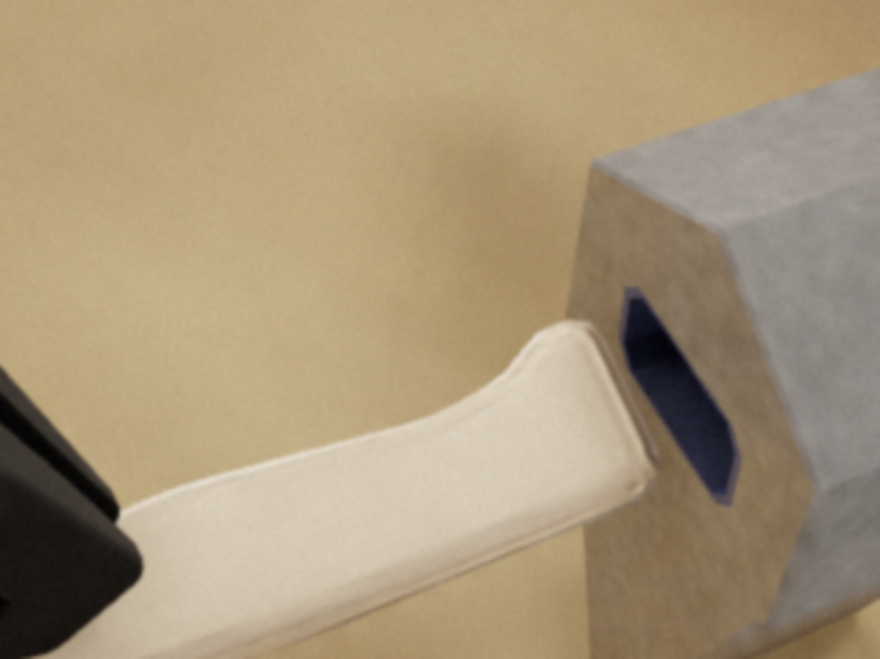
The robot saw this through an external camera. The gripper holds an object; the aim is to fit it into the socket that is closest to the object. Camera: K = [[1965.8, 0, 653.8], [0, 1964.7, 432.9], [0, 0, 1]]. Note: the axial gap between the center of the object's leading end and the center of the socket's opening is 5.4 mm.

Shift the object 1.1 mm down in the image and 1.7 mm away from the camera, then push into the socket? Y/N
No. That move goes the wrong way. Swing the object's back end 4° toward the camera, pivoting on its leading end. Twist it 17° counterclockwise, as seen from its back end. Shift the object 1.1 mm down in the image and 1.7 mm toward the camera. Then guide it straight in.
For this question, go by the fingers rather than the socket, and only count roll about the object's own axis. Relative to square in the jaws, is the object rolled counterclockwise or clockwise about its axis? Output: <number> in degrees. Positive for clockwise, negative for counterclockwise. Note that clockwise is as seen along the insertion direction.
15
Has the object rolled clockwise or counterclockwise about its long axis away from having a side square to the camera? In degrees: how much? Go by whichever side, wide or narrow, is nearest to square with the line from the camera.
counterclockwise, 14°
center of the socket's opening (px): (677, 395)
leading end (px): (626, 404)
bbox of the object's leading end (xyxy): [588, 316, 666, 490]
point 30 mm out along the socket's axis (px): (434, 487)
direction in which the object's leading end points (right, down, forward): [0.89, -0.34, 0.31]
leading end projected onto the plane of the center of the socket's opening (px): (668, 388)
